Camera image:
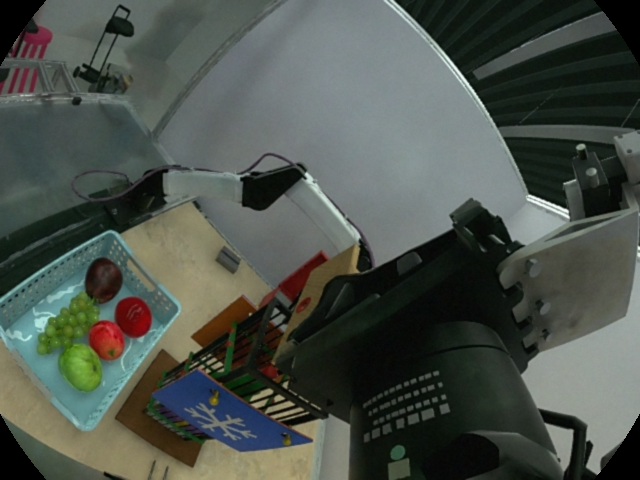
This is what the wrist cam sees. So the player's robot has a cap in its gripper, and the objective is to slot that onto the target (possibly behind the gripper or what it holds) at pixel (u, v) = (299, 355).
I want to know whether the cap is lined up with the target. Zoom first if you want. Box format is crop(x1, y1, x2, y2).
crop(170, 200, 400, 430)
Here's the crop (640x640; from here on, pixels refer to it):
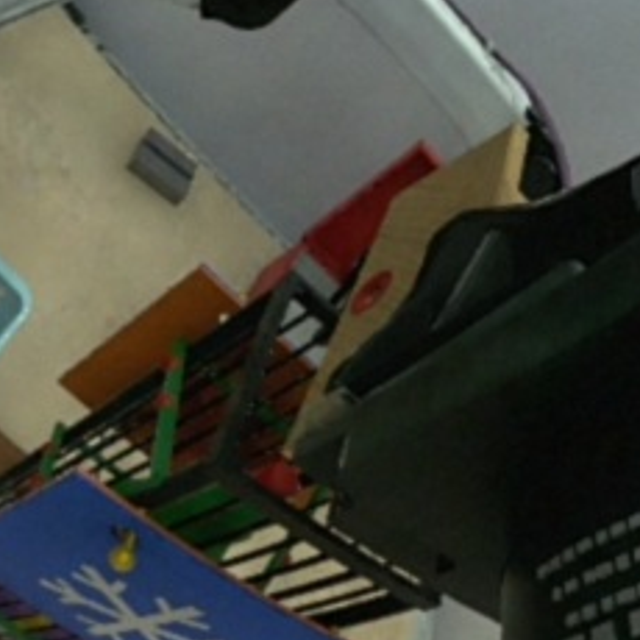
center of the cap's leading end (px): (462, 403)
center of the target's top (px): (361, 433)
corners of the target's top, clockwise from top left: (292, 265), (455, 410), (442, 608), (214, 463)
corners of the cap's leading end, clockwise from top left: (393, 196), (569, 368), (535, 612), (280, 452)
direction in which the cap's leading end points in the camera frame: [-0.71, 0.50, 0.50]
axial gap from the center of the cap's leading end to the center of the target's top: 37.7 mm
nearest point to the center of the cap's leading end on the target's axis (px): (445, 390)
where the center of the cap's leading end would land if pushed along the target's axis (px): (378, 446)
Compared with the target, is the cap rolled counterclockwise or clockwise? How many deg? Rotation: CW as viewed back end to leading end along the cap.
0°
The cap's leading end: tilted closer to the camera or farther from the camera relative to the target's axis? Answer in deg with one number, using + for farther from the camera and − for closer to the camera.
+10
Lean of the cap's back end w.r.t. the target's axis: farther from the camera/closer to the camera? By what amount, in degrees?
closer, 10°
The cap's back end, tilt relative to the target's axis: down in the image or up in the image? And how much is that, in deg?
down, 7°
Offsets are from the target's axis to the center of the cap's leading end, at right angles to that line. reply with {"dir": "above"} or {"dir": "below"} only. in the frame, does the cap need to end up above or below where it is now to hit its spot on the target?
{"dir": "above"}
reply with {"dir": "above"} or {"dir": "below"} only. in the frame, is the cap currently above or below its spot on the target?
{"dir": "below"}
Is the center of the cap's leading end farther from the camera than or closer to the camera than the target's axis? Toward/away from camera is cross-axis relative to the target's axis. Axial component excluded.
farther
